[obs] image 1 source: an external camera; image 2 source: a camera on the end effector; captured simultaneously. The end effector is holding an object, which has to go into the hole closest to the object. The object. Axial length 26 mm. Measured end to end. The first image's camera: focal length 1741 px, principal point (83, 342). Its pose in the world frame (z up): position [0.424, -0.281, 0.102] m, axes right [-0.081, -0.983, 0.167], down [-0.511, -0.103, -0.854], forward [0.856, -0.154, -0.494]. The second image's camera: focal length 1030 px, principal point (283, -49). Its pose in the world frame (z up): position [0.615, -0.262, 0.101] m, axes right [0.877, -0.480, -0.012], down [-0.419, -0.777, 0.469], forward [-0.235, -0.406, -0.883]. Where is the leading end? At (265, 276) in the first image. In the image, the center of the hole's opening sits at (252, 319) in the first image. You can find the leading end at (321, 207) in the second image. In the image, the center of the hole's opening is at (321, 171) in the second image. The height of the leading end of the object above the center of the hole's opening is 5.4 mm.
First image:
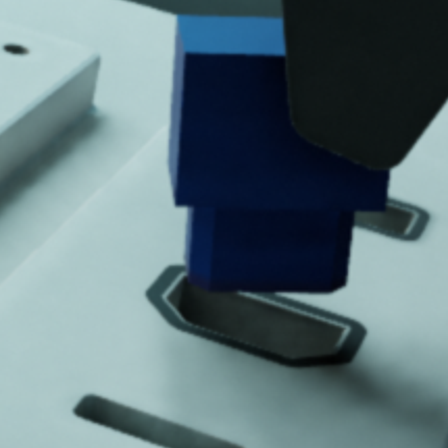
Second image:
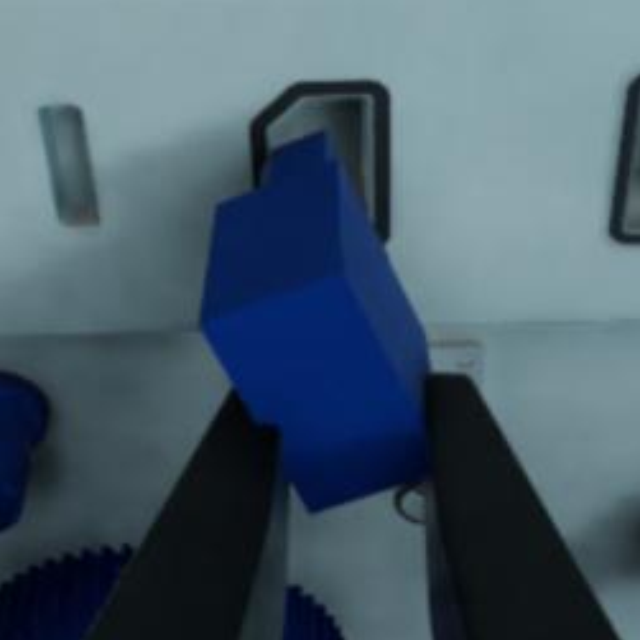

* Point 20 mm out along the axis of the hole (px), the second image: (326, 317)
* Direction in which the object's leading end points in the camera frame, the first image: [-0.03, 0.89, 0.46]
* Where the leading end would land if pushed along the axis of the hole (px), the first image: (254, 320)
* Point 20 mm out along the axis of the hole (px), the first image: (294, 149)
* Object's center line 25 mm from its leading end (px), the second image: (325, 388)
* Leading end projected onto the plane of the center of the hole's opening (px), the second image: (320, 173)
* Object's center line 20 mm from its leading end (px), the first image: (281, 95)
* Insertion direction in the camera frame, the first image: [-0.17, 0.85, 0.49]
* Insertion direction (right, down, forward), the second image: [0.01, -0.47, 0.88]

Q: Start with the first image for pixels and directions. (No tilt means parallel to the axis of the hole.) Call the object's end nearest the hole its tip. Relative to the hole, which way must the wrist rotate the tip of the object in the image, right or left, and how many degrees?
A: Left, 8 degrees

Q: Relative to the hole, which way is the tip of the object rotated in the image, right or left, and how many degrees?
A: Right, 8 degrees

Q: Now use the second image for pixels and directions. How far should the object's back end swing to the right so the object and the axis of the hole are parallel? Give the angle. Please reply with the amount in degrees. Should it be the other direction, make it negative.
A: 0
